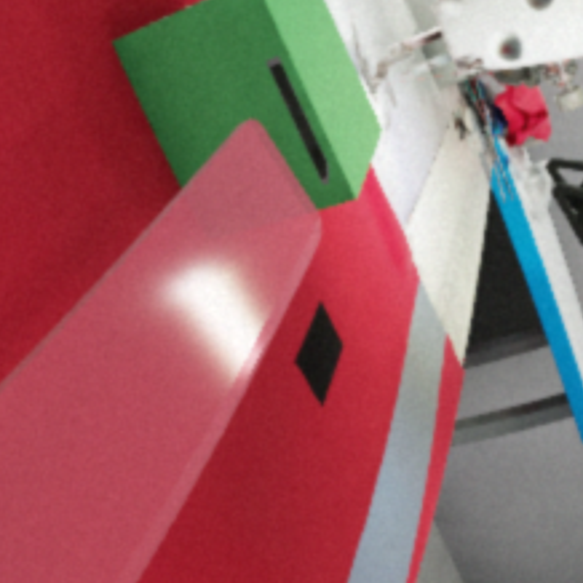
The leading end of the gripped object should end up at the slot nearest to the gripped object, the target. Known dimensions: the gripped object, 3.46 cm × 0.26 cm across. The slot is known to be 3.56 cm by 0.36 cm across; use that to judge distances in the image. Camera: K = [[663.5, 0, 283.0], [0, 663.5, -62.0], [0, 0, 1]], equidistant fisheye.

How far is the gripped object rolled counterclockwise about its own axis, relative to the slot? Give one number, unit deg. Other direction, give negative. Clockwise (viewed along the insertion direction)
6.2

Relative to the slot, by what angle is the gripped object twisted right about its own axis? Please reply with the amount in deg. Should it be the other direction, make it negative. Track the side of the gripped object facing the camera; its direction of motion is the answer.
-6.2

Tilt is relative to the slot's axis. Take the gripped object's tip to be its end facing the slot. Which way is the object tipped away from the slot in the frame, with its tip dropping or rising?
rising

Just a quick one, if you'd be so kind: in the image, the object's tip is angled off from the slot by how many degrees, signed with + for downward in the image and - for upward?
-4.5°

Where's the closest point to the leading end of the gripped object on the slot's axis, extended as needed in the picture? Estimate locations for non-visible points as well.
(271, 164)

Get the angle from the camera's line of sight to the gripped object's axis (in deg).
34.8

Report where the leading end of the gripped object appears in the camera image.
(288, 175)

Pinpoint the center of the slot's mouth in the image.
(301, 122)

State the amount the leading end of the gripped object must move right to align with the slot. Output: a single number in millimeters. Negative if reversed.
-4.1

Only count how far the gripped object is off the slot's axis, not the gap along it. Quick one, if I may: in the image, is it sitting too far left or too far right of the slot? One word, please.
right

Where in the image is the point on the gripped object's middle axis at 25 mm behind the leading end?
(252, 232)

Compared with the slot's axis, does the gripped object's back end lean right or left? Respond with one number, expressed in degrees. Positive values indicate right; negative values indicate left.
-2.1

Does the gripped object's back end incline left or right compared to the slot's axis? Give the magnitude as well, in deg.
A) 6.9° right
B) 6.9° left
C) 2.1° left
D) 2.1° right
C

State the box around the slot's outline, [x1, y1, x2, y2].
[270, 62, 326, 176]

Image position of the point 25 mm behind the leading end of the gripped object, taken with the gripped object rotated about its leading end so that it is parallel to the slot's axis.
(255, 225)

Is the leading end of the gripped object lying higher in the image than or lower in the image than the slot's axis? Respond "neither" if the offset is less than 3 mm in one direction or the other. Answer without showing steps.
neither

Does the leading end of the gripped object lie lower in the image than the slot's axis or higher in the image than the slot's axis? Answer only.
Lower

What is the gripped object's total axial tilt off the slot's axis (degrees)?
5.0
